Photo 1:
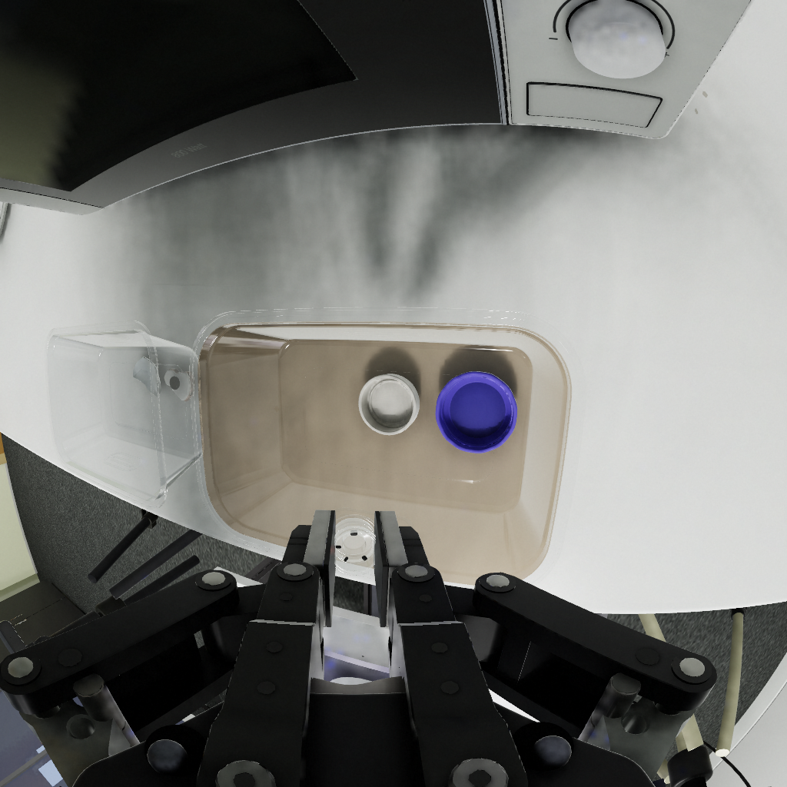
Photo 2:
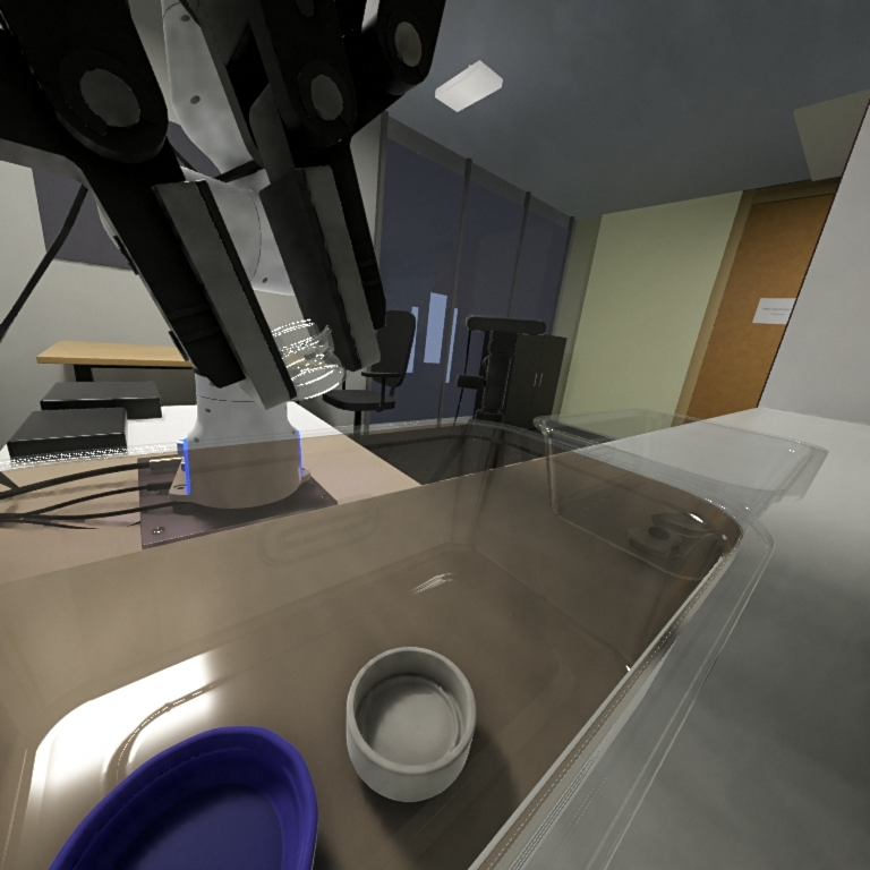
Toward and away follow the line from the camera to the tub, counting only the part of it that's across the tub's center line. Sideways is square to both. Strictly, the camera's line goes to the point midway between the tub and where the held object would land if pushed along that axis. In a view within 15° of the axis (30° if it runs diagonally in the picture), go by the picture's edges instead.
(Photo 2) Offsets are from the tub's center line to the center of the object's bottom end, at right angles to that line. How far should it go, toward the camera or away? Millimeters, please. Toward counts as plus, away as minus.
+15 mm
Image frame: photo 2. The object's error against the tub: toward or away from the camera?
Away
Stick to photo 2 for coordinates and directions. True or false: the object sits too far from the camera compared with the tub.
True
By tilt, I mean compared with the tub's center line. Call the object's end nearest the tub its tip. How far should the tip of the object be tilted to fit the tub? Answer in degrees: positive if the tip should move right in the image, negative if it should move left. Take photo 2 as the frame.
-21°
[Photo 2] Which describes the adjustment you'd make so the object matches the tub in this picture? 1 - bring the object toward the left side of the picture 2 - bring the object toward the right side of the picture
2
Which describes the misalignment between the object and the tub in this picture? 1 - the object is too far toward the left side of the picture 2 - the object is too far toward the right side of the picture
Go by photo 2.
1
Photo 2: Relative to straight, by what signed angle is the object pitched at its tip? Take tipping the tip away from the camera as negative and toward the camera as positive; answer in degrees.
-17°
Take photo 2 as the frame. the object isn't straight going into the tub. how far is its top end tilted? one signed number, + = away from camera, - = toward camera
-17°
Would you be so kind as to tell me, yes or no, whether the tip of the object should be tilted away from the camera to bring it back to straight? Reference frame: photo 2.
No
